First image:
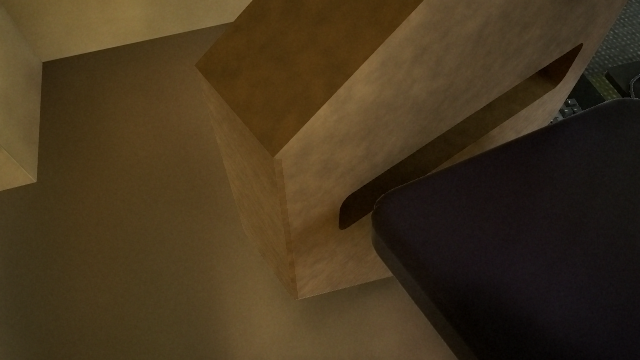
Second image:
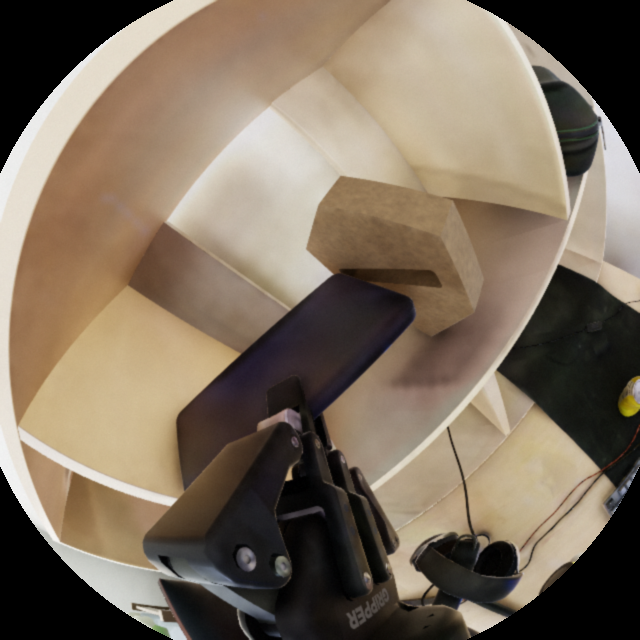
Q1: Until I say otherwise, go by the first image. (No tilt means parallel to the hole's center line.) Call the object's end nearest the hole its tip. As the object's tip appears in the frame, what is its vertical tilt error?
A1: Tip tilted down
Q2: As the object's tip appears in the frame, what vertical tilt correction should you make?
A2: Tip tilted up
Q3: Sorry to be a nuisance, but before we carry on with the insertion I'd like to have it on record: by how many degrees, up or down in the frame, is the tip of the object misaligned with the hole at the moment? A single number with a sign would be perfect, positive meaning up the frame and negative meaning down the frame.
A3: -2°
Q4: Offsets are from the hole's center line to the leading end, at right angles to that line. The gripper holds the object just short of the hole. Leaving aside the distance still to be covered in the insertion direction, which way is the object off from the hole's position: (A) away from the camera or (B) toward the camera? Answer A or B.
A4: B
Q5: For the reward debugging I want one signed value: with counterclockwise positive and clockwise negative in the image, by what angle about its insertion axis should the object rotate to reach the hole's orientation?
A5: 4°
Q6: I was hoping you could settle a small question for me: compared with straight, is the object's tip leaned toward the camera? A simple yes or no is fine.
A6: No
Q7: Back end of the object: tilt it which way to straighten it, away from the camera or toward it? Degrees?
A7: Away from the camera, 18°
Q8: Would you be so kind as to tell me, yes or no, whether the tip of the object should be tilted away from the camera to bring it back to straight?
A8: No
